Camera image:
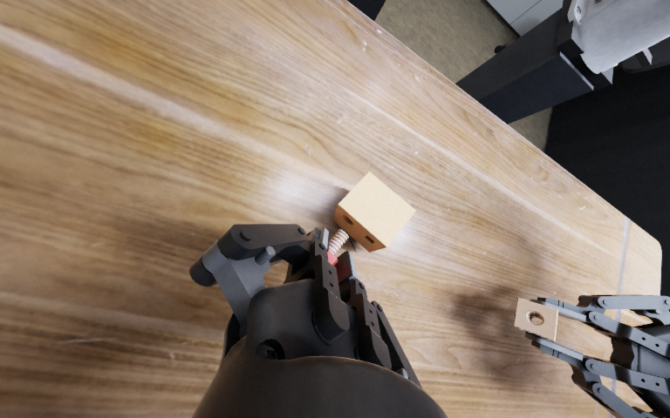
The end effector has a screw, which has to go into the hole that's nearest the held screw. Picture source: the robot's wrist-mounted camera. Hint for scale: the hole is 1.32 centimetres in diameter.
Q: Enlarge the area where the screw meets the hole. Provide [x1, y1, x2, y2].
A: [280, 190, 380, 290]
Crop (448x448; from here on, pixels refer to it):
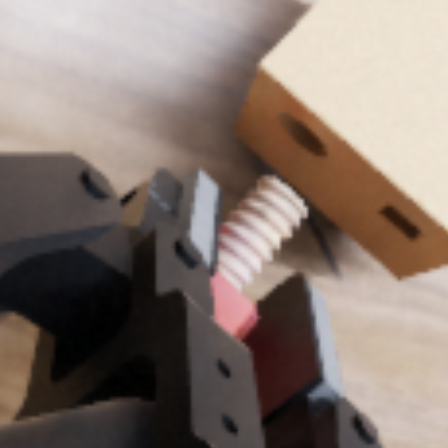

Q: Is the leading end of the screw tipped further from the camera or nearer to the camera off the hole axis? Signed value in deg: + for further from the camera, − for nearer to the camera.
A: -1

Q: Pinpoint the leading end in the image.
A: x=287, y=194

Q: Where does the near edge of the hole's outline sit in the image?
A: x=308, y=127

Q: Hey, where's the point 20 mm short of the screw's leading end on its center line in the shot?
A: x=221, y=269

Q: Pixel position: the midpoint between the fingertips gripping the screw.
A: x=221, y=276

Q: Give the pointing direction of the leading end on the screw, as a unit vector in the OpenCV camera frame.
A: [0.66, -0.70, 0.27]

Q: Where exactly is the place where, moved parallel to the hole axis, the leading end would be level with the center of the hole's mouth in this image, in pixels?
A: x=323, y=153

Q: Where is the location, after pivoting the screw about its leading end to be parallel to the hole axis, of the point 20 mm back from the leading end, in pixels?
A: x=221, y=268
